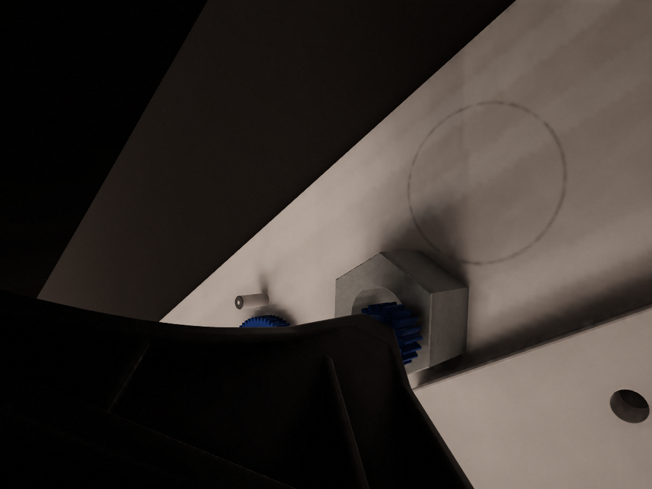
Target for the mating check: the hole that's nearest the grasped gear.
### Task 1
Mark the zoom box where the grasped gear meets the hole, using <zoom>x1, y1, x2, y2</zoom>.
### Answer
<zoom>290, 210, 480, 400</zoom>
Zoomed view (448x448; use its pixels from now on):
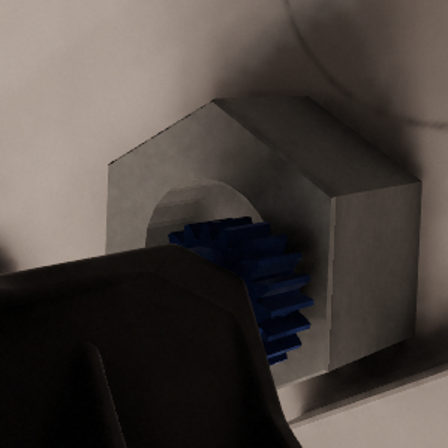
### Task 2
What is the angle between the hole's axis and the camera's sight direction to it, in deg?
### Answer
38°
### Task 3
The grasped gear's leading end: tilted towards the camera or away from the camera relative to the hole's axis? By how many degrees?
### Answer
0°
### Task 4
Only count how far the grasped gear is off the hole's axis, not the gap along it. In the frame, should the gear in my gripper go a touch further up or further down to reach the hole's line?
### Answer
up
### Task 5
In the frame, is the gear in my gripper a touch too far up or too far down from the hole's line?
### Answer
down
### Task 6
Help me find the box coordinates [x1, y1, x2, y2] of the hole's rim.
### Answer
[145, 178, 274, 339]
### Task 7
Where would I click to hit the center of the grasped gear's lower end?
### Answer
(248, 291)
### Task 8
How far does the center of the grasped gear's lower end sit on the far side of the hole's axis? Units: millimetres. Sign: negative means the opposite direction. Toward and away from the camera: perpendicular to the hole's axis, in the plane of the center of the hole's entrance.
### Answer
-9.5
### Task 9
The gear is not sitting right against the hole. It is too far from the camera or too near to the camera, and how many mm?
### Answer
Too near to the camera, by 9.5 mm.
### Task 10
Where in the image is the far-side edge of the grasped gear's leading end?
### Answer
(192, 304)
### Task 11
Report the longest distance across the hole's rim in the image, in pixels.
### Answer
164 px
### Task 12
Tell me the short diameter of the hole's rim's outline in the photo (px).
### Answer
127 px
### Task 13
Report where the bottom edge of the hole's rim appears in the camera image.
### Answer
(227, 339)
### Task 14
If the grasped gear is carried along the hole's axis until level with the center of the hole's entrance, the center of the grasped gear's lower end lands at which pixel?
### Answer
(264, 286)
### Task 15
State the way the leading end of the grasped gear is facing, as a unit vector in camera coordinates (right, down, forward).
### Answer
[0.69, 0.01, 0.72]
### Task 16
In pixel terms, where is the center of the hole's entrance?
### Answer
(206, 258)
